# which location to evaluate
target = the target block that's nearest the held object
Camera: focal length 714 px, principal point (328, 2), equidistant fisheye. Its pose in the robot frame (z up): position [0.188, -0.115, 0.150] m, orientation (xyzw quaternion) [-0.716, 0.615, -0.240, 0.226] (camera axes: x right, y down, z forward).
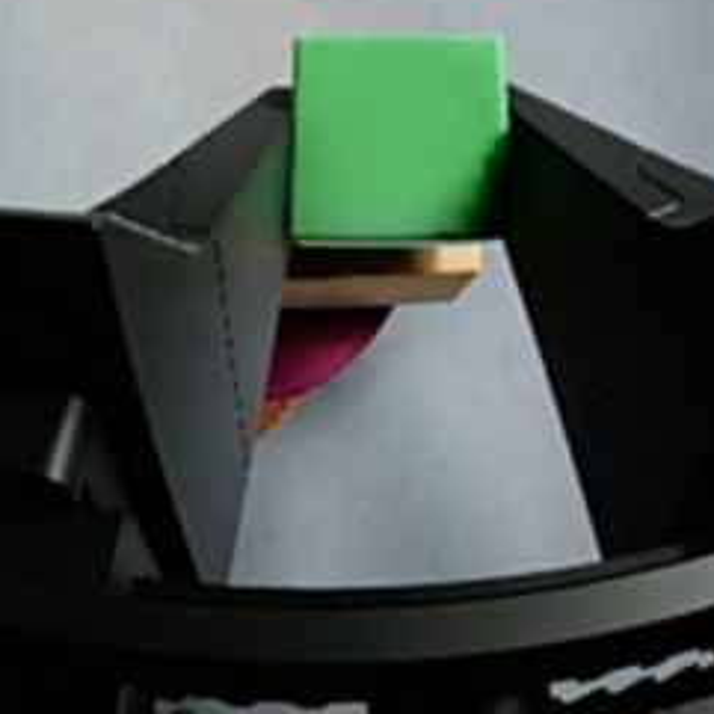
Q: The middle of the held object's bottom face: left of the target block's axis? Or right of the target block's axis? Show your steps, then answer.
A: Lower end at (387, 163), target block at (313, 218)
Gap along the axis ≈ 9.0 mm
Pushed straight on, it lands at (380, 184)
Its miss has a component of 57.8 px right
Scale that way ≈ 5.72 px/mm
Offset = 57.8 / 5.72 = 10.1 mm
=> Right
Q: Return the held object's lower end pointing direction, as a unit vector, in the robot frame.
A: [0.30, -0.04, -0.95]
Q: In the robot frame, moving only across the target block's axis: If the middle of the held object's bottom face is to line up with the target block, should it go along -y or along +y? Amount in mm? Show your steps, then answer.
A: Move right ≈ -10.1 mm, along [-0.09, -1.00, 0.00]
Move farther from the camera ≈ -9.1 mm, along [1.00, -0.09, 0.00]
y: -10.1 × -1.0 + -9.1 × -0.09 = 10.9 mm
=> 10.9 mm +y
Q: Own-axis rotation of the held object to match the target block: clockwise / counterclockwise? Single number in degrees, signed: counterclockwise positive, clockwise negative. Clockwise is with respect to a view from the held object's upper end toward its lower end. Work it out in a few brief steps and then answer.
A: Across its lower end, its midline runs from (299, 162) to (474, 162)
Matched to the target block, that would run from (299, 165) to (474, 159)
So it's rolled about 2° clockwise
=> 2
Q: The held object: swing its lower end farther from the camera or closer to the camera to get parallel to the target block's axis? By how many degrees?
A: 18° closer
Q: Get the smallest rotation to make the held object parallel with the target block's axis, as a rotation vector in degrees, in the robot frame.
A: [2, 18, 0]
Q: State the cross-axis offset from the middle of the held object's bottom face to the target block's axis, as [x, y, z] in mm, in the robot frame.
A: [-8.1, 10.9, 0.0]
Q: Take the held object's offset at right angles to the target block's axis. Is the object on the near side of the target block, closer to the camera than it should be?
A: No
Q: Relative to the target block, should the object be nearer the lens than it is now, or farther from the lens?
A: Nearer
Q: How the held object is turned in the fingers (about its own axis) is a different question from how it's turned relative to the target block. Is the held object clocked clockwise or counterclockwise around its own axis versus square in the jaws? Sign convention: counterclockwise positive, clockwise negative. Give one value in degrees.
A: -2
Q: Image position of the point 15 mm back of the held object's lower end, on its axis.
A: (394, 148)
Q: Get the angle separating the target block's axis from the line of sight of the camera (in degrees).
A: 21
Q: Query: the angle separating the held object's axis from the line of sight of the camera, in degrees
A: 9
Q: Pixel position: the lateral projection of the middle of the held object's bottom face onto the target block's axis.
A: (316, 198)
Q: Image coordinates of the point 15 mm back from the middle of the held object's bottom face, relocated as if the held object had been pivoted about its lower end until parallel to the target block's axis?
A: (401, 120)
